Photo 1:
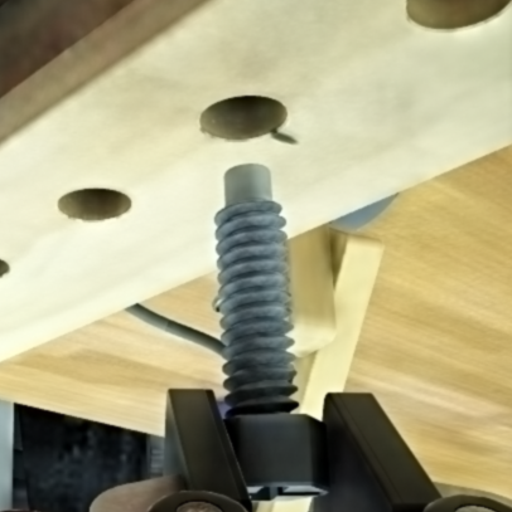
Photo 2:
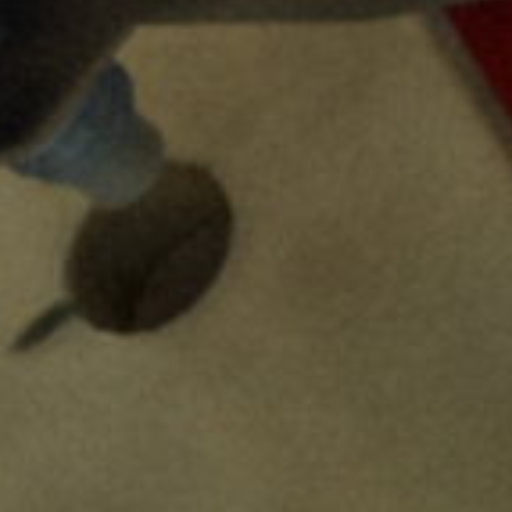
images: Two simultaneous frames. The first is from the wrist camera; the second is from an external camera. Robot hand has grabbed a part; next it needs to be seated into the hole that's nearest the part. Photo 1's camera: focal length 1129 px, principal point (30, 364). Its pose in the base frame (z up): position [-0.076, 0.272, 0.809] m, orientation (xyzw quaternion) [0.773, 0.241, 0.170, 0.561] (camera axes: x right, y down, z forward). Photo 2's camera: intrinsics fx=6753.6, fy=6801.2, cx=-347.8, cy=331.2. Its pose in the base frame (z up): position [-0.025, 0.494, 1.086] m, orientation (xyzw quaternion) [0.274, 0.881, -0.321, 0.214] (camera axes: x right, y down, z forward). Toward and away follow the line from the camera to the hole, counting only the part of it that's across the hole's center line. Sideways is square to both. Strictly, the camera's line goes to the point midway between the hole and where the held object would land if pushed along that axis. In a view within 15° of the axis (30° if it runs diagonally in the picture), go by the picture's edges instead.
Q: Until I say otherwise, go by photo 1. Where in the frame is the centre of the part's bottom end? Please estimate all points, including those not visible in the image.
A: (246, 171)

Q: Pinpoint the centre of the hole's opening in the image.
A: (243, 119)

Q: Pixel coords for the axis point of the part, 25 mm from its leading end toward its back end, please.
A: (256, 323)

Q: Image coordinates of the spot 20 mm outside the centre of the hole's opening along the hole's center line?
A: (249, 228)

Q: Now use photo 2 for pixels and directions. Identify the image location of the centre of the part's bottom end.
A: (127, 167)

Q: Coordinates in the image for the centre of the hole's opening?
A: (147, 247)

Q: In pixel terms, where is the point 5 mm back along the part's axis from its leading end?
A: (88, 135)

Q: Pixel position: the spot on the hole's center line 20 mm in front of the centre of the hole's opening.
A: (11, 121)

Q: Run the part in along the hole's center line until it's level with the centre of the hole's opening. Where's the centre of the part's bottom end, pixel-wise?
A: (213, 247)

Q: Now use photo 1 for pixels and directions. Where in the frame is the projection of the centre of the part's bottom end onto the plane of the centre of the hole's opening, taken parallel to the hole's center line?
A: (242, 100)

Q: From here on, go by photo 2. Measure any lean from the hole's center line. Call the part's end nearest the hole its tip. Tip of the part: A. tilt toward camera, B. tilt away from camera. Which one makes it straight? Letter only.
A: B

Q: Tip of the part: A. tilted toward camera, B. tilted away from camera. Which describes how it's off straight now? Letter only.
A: A

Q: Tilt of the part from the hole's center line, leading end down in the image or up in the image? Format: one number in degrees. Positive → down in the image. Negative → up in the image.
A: -2.5

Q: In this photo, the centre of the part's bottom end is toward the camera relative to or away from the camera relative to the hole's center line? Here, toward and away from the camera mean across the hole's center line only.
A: toward

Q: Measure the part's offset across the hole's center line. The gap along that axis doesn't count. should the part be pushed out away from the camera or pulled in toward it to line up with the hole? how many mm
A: pushed out away from the camera, 4.9 mm

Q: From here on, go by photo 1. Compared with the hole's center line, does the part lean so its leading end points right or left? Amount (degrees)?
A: 0.2 degrees left
